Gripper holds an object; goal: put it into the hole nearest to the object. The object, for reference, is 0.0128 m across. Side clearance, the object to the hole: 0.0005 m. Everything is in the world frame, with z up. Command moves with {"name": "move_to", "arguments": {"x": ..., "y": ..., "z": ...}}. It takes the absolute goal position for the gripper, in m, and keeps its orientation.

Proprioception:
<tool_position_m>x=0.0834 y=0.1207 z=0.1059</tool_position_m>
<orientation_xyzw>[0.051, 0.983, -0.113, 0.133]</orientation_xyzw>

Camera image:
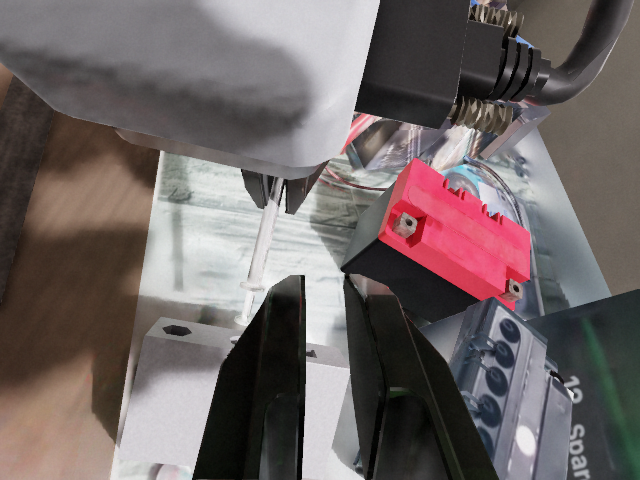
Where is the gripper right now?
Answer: x=0.0834 y=0.1207 z=0.1059
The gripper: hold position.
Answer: {"name": "move_to", "arguments": {"x": 0.0834, "y": 0.1207, "z": 0.1059}}
